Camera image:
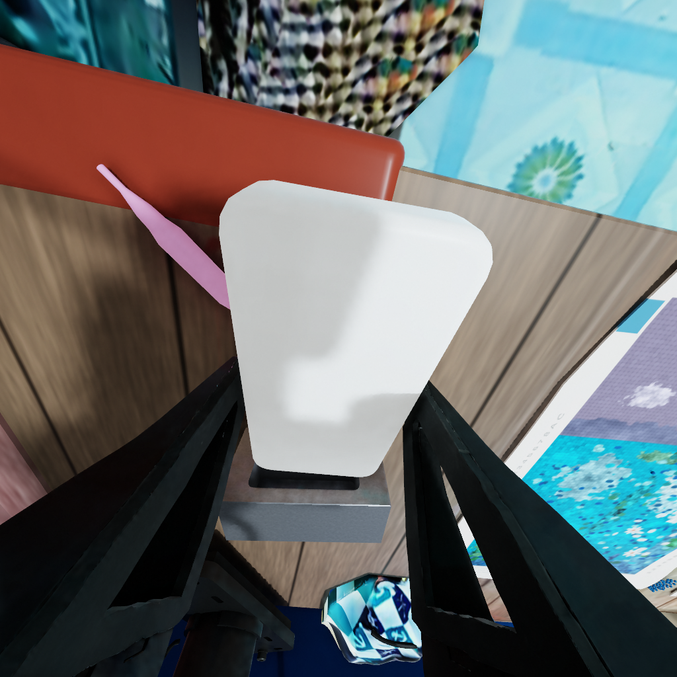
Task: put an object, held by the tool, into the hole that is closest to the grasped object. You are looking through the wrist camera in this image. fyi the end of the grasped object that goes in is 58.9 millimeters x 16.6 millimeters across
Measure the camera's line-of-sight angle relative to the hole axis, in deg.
33

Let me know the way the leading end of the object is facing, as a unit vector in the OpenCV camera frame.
[-0.15, 0.75, 0.64]

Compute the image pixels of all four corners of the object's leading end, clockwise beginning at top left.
[270, 439], [363, 448], [365, 478], [262, 470]

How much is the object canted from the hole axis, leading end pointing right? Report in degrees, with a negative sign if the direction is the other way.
-4

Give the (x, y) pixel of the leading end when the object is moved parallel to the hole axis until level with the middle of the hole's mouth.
[315, 480]

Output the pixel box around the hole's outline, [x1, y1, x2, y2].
[246, 457, 360, 490]

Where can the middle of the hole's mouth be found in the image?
[305, 473]

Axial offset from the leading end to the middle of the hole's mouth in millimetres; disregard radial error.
18.4 mm

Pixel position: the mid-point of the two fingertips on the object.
[331, 379]

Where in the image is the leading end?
[316, 458]

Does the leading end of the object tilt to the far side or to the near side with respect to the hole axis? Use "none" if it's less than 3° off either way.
far side

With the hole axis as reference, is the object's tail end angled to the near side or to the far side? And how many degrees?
13° to the near side

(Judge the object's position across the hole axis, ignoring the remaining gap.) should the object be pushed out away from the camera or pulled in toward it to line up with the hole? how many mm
pushed out away from the camera, 4.6 mm

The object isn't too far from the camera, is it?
No, it isn't.

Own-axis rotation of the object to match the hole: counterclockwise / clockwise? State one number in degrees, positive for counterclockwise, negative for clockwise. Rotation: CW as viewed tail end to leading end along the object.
0
